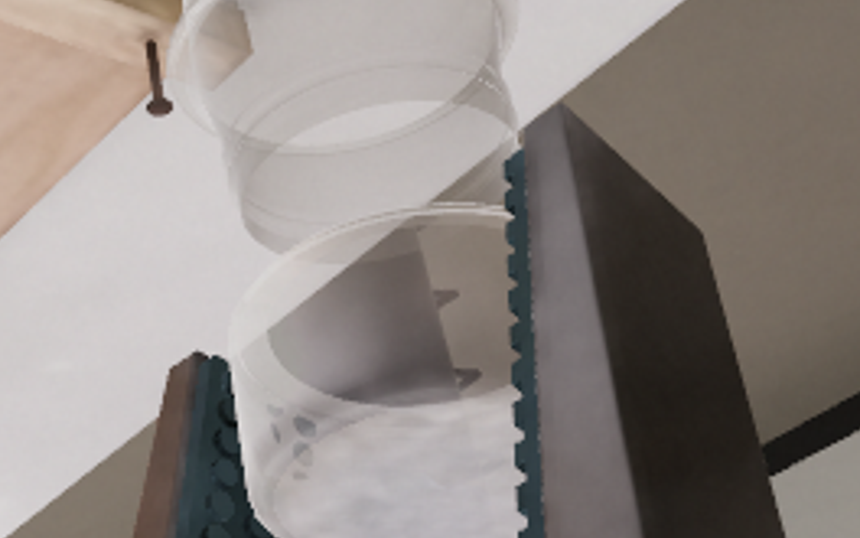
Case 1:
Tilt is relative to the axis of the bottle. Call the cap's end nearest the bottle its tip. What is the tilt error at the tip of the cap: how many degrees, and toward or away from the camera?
8.1° away from the camera

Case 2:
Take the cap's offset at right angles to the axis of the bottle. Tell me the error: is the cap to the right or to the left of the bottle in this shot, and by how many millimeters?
To the right, 1.0 millimeters

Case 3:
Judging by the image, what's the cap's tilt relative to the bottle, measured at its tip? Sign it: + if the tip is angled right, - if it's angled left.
6.1°
